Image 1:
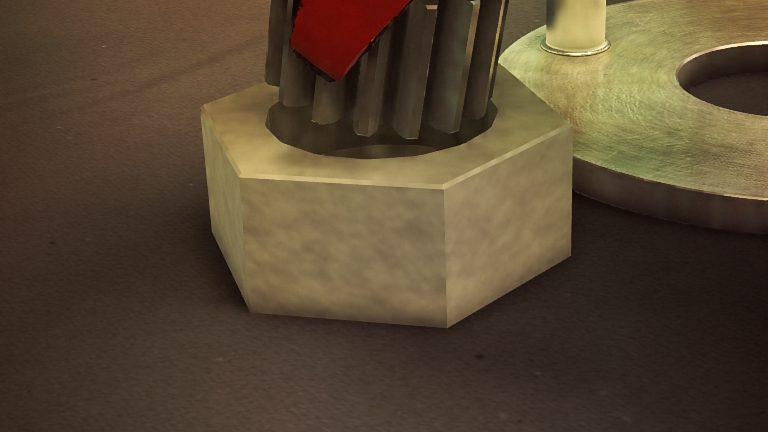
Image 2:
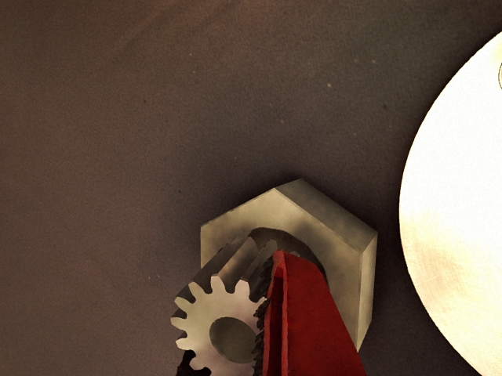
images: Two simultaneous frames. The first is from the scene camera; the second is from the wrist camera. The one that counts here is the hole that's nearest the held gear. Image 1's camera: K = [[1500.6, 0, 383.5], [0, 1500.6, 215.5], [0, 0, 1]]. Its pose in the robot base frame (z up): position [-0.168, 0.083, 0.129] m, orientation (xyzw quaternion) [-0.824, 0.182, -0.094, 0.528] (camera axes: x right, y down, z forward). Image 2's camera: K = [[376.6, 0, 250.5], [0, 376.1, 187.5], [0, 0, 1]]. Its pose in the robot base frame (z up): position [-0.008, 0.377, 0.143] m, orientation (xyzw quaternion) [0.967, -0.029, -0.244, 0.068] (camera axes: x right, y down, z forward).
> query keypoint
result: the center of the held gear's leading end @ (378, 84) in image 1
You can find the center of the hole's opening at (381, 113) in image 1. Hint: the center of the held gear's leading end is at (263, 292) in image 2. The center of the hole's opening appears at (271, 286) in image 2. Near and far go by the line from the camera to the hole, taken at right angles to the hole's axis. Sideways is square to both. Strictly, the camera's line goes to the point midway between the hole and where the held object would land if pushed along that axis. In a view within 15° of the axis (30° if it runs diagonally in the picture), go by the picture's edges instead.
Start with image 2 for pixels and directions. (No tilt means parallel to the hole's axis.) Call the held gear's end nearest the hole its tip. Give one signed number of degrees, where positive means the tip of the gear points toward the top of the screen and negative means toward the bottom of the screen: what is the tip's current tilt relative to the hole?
10.9

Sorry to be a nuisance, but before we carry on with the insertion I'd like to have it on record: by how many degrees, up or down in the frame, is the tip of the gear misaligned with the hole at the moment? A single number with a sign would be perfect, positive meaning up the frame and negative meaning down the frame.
+10.9°

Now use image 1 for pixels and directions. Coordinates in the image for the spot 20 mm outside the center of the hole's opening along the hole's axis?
(376, 10)

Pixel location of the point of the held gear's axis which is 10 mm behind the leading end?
(384, 35)

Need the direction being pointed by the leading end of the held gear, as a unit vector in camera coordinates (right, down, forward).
[-0.12, 0.85, 0.52]

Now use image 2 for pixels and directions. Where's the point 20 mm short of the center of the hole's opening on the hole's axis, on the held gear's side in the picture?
(244, 310)

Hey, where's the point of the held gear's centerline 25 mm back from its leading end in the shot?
(234, 339)

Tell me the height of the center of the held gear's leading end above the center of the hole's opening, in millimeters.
5.8 mm

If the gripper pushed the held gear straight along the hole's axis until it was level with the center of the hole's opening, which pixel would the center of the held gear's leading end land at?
(270, 286)

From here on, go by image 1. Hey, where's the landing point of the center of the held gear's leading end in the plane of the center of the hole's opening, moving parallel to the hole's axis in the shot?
(379, 113)

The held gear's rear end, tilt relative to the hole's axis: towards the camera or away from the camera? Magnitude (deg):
Towards, 6.5 degrees

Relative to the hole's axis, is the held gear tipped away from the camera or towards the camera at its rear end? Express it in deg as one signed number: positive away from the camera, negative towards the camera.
-6.5
